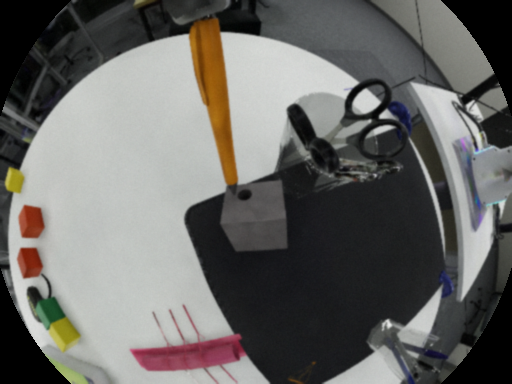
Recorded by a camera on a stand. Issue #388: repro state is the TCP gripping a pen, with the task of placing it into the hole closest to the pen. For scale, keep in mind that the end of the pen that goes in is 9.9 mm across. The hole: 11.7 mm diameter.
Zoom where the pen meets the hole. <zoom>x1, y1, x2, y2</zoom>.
<zoom>190, 130, 290, 230</zoom>
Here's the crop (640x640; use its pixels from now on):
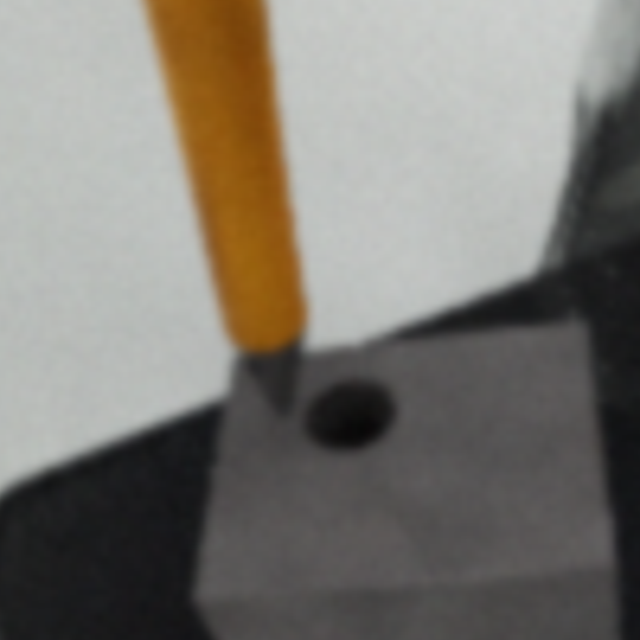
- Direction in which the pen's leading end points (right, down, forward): [0.02, 0.58, 0.82]

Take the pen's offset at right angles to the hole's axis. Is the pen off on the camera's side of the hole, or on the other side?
the other side

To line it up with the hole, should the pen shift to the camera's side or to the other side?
the camera's side
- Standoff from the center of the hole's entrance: 0.4 mm
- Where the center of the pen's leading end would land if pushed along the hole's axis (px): [284, 411]
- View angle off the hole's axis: 44.4°

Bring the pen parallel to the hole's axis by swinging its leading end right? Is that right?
Yes

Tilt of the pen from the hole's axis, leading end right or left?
Left
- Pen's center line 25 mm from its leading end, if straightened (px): [230, 257]
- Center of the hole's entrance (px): [350, 414]
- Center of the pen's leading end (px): [283, 409]

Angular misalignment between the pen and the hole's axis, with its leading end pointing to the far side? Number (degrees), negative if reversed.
10.3

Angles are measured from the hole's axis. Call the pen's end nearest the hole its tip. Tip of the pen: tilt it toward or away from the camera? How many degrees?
Toward, 10.3°
